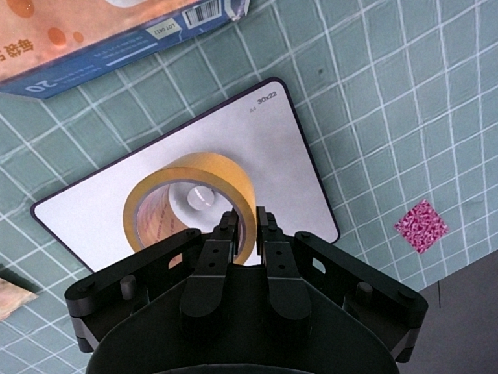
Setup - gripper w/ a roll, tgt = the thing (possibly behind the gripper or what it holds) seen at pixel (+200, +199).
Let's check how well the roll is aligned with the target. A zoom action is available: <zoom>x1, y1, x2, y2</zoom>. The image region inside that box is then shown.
<zoom>110, 130, 250, 270</zoom>
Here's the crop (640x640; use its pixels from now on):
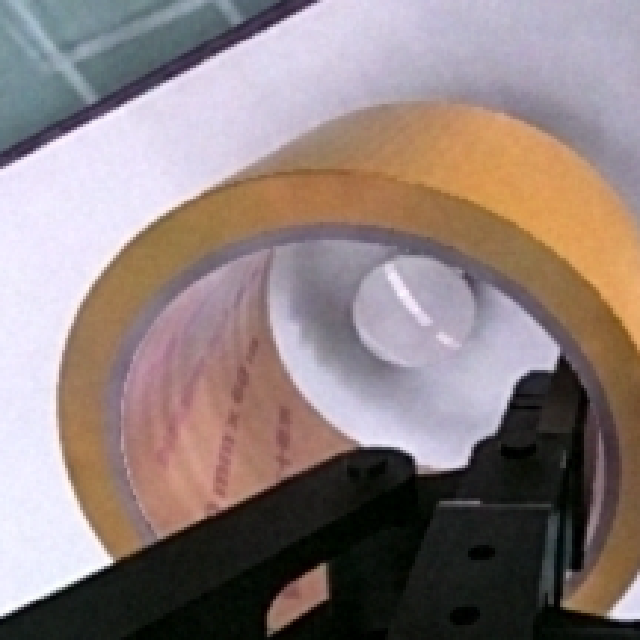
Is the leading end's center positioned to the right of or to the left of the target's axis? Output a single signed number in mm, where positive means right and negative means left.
6.4
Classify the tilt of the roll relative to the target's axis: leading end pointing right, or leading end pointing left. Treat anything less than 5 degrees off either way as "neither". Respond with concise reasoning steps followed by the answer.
Leading end at (442, 320)
30 mm back along its center line: (407, 387)
If it were straight, that would be at (430, 382)
The difference has a component of 21.1 px left
At about 5.57 px/mm, that's 21.1 / 5.57 = 3.8 mm
Its tail end leans asin(3.8 / 30) = 7° that way, so its leading end points right
Answer: Right
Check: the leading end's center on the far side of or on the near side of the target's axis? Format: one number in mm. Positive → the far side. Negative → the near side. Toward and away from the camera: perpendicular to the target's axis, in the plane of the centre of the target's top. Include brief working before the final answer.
Leading end at (442, 320), target at (413, 317)
Gap along the axis ≈ 20.3 mm
Pushed straight on, it lands at (449, 287)
Its miss has a component of 37.3 px to the near side
Scale that way ≈ 3.91 px/mm
Offset = 37.3 / 3.91 = 9.5 mm
Answer: -9.5
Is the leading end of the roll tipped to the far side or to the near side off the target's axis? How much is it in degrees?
Near side, 4 degrees
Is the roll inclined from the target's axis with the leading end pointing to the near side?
Yes
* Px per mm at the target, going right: 4.3
